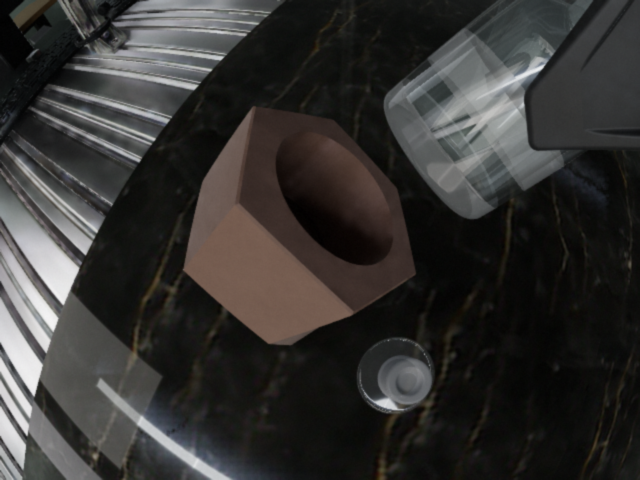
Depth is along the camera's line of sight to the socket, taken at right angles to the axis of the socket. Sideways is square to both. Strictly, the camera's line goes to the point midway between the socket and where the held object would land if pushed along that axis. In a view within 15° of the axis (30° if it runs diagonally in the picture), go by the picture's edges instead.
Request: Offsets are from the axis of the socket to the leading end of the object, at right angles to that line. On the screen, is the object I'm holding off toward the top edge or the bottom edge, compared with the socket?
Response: bottom
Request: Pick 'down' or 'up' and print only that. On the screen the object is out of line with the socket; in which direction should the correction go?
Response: up
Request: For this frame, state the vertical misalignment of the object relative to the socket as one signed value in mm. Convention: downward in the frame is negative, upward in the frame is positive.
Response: -6.7 mm
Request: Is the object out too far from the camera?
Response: Yes
